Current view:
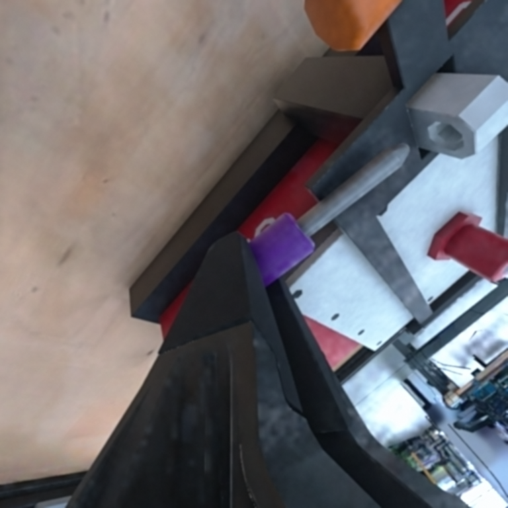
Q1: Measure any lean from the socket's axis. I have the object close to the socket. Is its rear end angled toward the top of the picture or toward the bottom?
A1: Top
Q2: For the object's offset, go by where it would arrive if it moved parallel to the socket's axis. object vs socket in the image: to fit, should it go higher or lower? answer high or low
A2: low
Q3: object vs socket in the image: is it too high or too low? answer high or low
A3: high
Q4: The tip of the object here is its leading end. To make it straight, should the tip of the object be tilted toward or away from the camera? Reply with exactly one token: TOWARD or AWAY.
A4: AWAY
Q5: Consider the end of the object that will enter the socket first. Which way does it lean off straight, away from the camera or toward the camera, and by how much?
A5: Toward the camera, 5°
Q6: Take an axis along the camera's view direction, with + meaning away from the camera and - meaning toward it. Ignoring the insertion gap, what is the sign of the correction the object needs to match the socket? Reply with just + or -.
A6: +
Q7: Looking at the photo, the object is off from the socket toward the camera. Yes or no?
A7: Yes
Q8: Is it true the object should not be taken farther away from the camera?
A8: No
